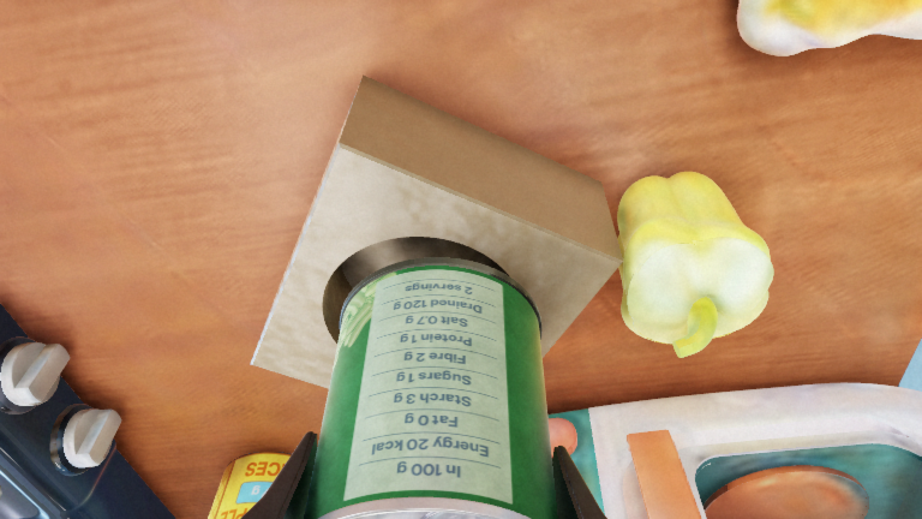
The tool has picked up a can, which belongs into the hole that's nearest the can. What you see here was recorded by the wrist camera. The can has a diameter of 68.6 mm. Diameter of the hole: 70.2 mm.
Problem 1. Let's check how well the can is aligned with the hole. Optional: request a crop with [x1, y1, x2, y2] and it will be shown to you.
[320, 89, 750, 519]
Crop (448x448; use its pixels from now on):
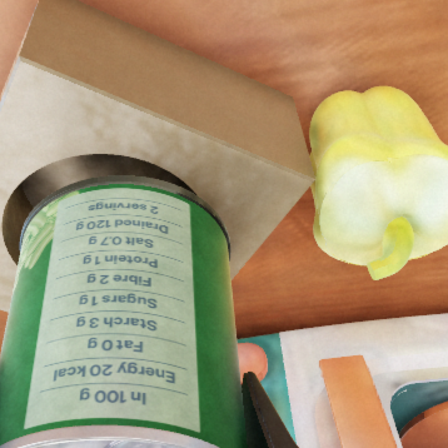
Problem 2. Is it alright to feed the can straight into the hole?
No. Swing the can's back end 5 deg nearer to the camera, pivoting on its leading end. Shift the can 6.5 mm to the left. Then slide it straight in.
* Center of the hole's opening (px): (106, 237)
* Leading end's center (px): (125, 250)
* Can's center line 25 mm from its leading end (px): (122, 313)
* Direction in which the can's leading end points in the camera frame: [0.01, -0.69, 0.72]
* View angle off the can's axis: 50 deg
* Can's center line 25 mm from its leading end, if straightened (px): (121, 309)
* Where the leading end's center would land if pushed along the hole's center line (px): (126, 238)
